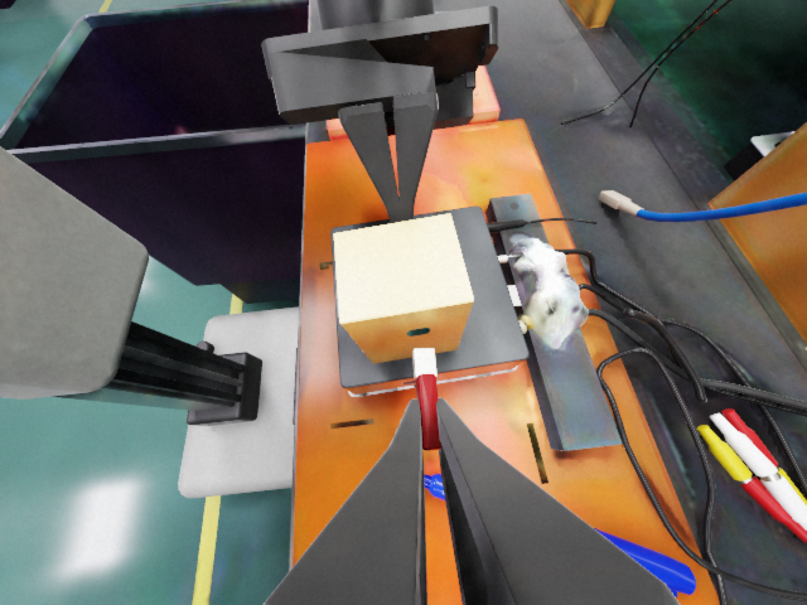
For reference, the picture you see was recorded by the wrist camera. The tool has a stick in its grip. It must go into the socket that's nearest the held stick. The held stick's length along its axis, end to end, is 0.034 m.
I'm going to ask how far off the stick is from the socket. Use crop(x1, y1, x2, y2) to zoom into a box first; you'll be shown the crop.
crop(350, 290, 510, 450)
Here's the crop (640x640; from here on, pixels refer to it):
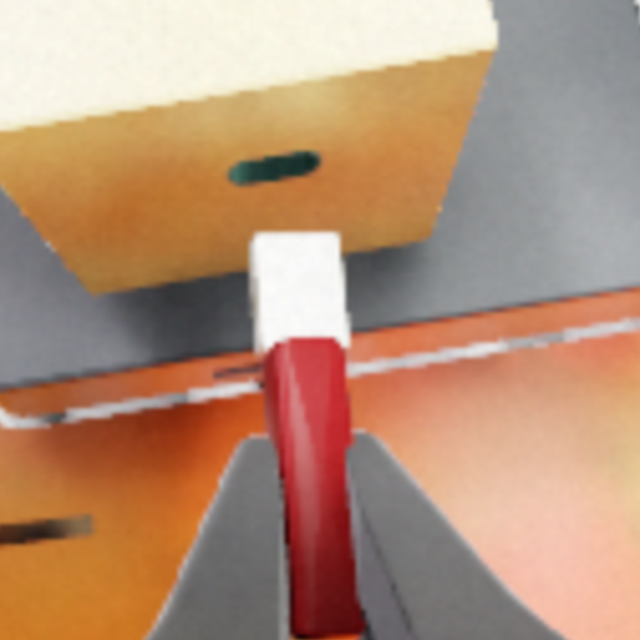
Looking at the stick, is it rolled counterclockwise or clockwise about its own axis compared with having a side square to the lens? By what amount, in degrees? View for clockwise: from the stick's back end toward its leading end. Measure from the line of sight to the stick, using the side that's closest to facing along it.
Unclear from this view: probably between 18° clockwise and 10° counterclockwise. A closer look or another angle would help.
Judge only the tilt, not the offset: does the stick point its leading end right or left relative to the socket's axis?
Right
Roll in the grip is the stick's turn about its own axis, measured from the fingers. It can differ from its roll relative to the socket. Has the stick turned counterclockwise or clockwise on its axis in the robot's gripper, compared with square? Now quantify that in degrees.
Unclear from this view: somewhere between 31° clockwise and 3° clockwise. A closer look or another angle would help.
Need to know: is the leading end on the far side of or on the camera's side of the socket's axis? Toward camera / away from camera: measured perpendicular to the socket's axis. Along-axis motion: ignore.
Camera's side
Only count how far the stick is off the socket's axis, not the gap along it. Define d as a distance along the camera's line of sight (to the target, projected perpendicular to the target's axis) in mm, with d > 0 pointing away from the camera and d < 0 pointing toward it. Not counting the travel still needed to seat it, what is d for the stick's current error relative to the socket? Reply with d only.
-7.4
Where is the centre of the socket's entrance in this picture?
(274, 169)
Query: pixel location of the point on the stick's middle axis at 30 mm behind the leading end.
(321, 586)
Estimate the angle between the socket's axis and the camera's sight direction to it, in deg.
72°
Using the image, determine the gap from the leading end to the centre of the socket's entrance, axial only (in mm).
9.4 mm
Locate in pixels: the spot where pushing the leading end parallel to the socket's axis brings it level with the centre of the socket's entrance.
(276, 144)
